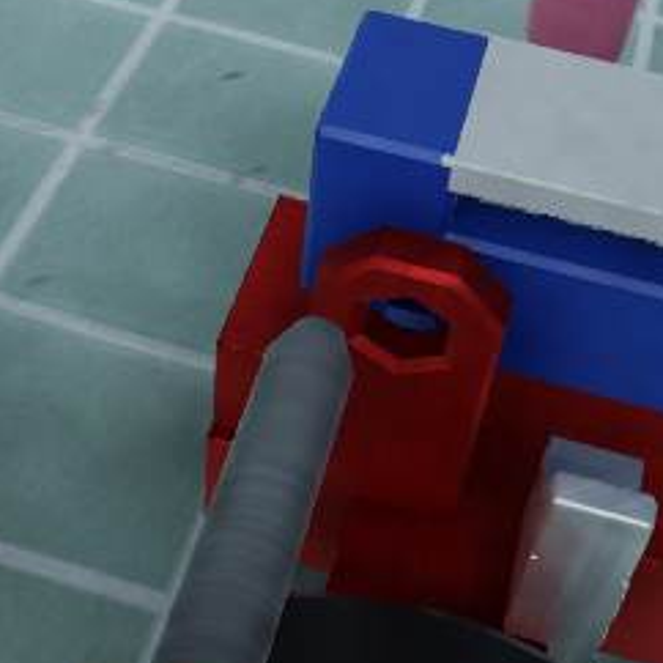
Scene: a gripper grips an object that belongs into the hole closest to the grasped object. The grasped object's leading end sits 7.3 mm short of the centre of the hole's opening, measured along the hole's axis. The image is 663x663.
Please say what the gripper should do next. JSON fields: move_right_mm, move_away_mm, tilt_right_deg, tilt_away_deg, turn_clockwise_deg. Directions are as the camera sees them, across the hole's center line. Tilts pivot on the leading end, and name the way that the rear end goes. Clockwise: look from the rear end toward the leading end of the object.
{"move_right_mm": 7.4, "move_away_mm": 6.0, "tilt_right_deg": -1, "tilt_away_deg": 1, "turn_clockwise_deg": 0}

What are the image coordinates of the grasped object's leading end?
[320, 331]

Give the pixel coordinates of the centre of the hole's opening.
[402, 336]

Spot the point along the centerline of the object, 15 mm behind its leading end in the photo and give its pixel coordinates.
[274, 467]

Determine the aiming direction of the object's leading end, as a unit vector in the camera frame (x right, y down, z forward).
[0.23, -0.64, 0.74]

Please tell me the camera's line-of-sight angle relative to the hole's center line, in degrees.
51

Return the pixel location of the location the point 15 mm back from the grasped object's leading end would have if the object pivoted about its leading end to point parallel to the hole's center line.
[272, 468]

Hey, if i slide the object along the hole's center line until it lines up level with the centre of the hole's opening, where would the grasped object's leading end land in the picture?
[341, 273]

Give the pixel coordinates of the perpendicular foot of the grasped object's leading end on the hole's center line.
[384, 395]

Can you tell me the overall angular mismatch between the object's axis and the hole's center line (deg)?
1
